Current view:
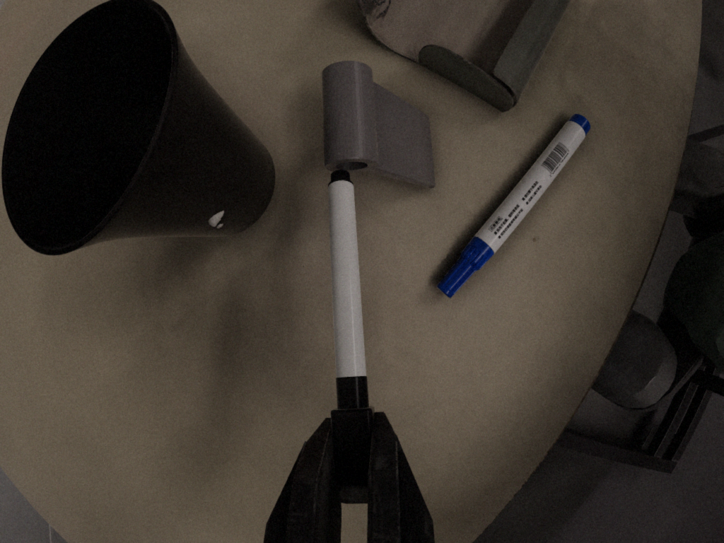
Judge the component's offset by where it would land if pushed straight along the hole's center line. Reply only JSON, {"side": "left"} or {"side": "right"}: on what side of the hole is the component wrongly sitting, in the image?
{"side": "left"}
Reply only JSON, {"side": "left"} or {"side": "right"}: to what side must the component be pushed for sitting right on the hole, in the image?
{"side": "right"}
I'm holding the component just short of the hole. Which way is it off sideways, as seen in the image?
Left.
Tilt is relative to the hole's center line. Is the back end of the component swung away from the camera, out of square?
No
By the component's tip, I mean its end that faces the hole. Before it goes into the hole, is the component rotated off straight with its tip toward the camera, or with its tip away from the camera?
It's rotated with its tip away from the camera.
